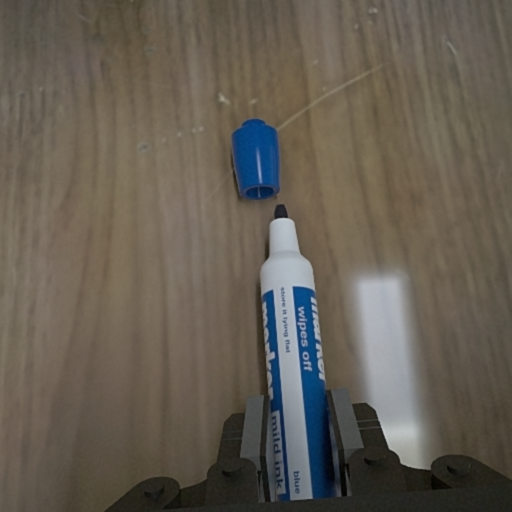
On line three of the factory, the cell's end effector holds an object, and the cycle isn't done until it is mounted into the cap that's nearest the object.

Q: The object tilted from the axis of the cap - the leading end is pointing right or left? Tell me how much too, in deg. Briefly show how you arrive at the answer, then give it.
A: Leading end at [278, 203]
50 mm back along its center line: [290, 336]
If it were straight, that would be at [292, 340]
The difference has a component of 1.8 px left
At about 3.01 px/mm, that's 1.8 / 3.01 = 0.6 mm
Its tail end leans asin(0.6 / 50) = 1° that way, so its leading end points right
Answer: Right, 1°

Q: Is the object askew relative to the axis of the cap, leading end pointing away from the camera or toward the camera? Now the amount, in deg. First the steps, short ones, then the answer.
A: Leading end at [278, 203]
50 mm back along its center line: [290, 336]
If it were straight, that would be at [292, 340]
The difference has a component of 3.1 px toward the camera
At about 0.46 px/mm, that's 3.1 / 0.46 = 6.7 mm
Its tail end leans asin(6.7 / 50) = 8° that way, so its leading end points away from the camera
Answer: Away, 8°

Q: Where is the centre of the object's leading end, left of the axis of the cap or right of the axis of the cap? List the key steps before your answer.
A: Leading end at [278, 203], cap at [259, 192]
Gap along the axis ≈ 7.0 mm
Pushed straight in, it lands at [276, 185]
Its miss has a component of 17.4 px right
Scale that way ≈ 2.72 px/mm
Offset = 17.4 / 2.72 = 6.4 mm
Answer: Right

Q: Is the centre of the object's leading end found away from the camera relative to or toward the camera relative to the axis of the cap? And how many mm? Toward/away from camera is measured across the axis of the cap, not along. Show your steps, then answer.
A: Leading end at [278, 203], cap at [259, 192]
Gap along the axis ≈ 7.0 mm
Pushed straight in, it lands at [276, 185]
Its miss has a component of 5.6 px toward the camera
Scale that way ≈ 1.05 px/mm
Offset = 5.6 / 1.05 = 5.3 mm
Answer: Toward, 5.3 mm
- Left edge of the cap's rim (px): [245, 193]
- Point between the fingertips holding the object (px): [300, 431]
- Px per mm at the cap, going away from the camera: 1.0
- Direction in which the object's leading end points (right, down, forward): [-0.06, -0.91, 0.41]
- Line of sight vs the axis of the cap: 68°
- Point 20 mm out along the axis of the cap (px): [264, 243]
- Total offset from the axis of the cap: 8.3 mm
